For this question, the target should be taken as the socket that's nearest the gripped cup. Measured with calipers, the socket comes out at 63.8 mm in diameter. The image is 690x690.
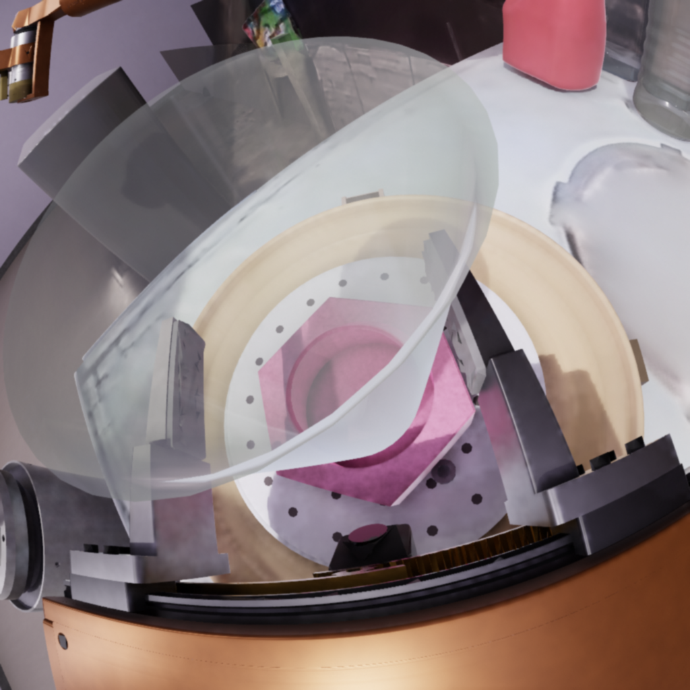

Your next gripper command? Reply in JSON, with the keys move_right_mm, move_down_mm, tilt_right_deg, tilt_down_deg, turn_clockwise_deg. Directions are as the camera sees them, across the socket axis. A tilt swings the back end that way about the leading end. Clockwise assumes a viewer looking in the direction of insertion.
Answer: {"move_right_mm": 0.5, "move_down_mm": -0.7, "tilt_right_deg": -2, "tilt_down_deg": -2, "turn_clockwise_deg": 0}
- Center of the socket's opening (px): (356, 390)
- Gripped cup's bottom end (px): (352, 388)
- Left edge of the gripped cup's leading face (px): (288, 393)
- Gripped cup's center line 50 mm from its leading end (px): (312, 343)
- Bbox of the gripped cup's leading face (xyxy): [288, 326, 420, 457]
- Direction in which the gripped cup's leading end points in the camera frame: [0.23, 0.36, 0.90]
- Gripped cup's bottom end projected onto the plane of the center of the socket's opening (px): (355, 392)
